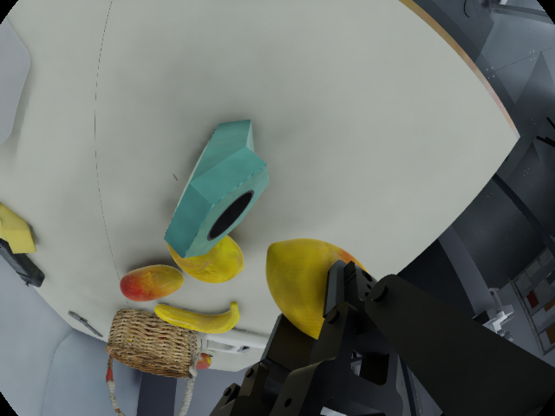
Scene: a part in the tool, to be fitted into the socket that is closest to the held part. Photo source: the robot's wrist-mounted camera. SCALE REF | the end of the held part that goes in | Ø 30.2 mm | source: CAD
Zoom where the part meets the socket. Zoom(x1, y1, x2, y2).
zoom(190, 120, 370, 300)
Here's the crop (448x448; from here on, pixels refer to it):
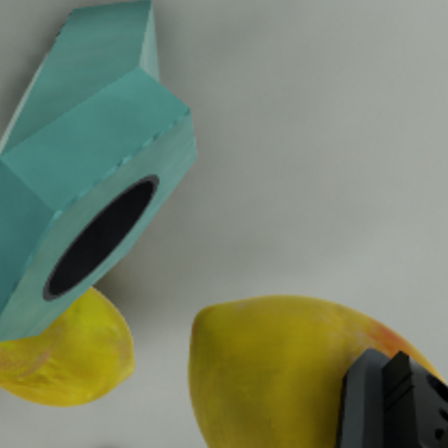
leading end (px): [198, 312]
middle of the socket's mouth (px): [102, 239]
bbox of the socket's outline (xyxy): [48, 181, 153, 295]
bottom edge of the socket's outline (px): [52, 295]
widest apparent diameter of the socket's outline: 151 px
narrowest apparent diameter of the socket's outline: 34 px
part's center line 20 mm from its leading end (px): [264, 370]
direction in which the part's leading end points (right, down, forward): [-0.75, -0.62, 0.24]
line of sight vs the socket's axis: 77°
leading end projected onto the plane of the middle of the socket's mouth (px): [108, 232]
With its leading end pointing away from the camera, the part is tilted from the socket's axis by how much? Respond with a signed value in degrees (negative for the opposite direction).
9
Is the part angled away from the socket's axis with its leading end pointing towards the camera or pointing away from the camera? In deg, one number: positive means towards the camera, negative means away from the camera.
-9
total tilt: 9°
